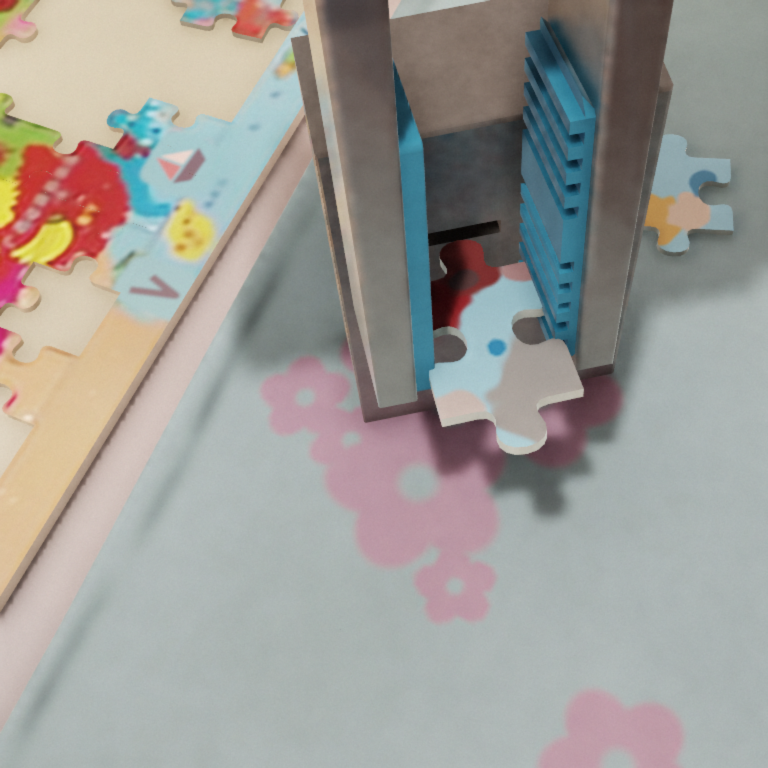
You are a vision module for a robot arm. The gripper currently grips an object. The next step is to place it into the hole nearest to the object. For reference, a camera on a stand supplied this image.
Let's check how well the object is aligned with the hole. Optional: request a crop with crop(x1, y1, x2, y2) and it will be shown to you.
crop(180, 30, 640, 490)
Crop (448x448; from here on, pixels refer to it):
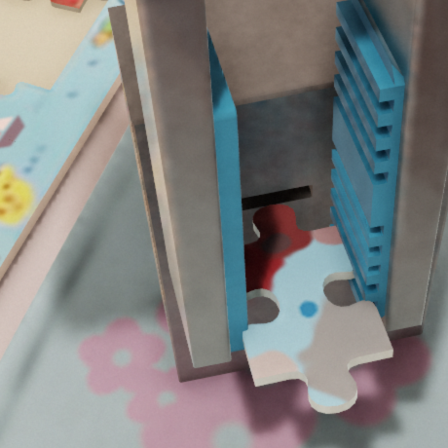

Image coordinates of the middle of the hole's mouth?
x=248, y=203

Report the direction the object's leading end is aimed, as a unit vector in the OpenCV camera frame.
[-0.19, -0.76, 0.62]

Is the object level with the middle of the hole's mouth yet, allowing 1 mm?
No

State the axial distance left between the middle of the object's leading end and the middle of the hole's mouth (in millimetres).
4.6 mm

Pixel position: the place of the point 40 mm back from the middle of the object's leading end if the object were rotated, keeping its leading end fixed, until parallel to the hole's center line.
x=328, y=421

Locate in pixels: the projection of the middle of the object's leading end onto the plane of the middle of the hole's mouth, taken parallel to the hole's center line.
x=264, y=187

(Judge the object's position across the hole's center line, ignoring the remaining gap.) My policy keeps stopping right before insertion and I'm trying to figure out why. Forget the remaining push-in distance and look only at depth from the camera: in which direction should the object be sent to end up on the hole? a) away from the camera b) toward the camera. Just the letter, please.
a

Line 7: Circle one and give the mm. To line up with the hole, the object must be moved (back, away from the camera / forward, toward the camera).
Back, away from the camera, 3.2 mm

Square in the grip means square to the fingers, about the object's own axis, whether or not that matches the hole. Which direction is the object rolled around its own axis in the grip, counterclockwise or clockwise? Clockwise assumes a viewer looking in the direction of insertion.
Counterclockwise

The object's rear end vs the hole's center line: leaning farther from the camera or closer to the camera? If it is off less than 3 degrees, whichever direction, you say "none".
Closer

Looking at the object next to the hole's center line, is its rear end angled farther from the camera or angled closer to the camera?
Closer

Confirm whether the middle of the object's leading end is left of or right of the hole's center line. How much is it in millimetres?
Right, 3.3 mm

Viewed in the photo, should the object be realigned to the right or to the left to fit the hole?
Left

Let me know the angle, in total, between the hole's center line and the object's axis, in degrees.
9 degrees

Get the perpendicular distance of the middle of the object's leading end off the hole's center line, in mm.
4.6 mm
